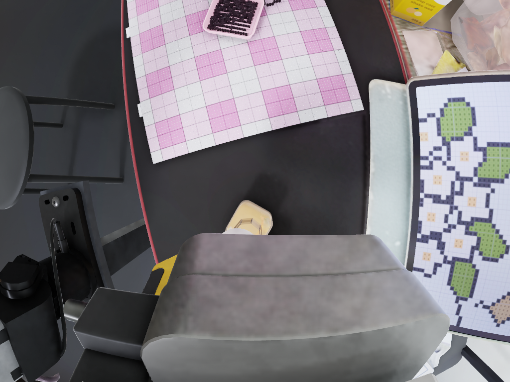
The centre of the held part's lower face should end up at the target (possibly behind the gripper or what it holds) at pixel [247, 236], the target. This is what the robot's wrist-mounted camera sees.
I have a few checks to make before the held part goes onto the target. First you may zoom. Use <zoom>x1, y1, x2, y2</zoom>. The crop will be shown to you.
<zoom>190, 200, 290, 300</zoom>
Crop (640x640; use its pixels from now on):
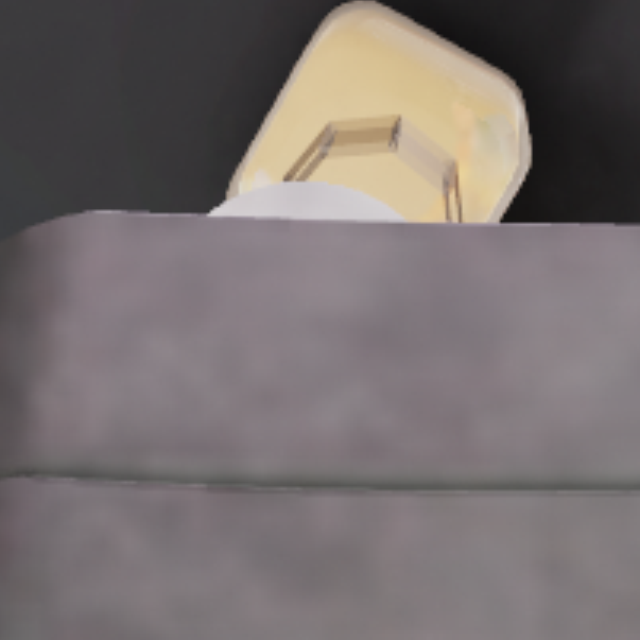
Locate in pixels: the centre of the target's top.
[366, 233]
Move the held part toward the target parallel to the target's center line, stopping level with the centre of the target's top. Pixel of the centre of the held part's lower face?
[334, 223]
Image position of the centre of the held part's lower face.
[302, 324]
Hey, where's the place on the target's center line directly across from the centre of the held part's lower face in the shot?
[341, 336]
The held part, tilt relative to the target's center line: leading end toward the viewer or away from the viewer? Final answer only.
away
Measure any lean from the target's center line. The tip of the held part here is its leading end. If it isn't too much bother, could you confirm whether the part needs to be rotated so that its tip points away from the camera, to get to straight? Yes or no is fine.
No
